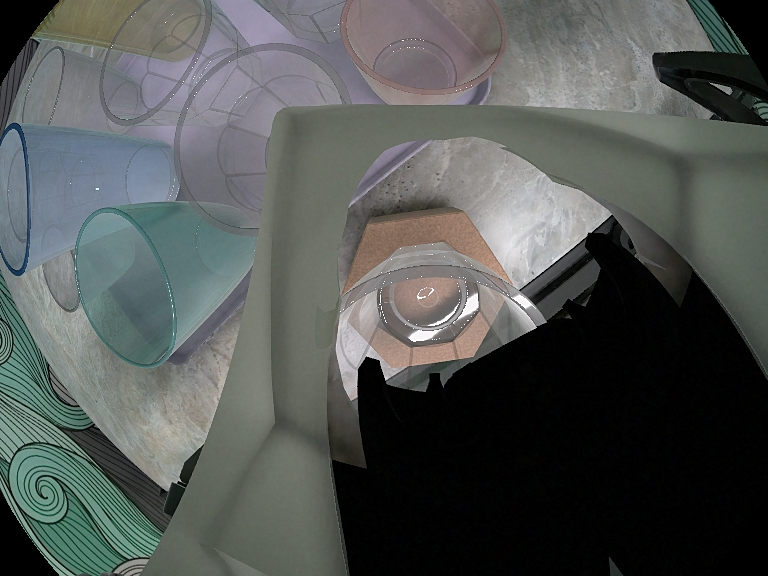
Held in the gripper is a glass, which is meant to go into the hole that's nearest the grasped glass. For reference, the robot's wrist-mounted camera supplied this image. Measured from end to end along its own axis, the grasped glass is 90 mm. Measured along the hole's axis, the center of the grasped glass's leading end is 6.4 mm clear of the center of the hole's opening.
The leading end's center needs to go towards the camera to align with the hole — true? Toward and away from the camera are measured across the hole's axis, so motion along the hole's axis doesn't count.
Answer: no

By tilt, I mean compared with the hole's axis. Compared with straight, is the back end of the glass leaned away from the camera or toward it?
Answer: Toward the camera

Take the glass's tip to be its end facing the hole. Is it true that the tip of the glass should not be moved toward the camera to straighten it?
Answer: No

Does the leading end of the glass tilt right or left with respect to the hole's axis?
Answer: right

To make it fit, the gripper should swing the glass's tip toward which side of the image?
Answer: Left
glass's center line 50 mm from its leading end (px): [430, 335]
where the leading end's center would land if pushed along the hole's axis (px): [426, 291]
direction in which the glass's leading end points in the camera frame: [0.11, -0.32, 0.94]
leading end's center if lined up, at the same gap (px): [427, 301]
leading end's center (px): [427, 295]
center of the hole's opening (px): [426, 297]
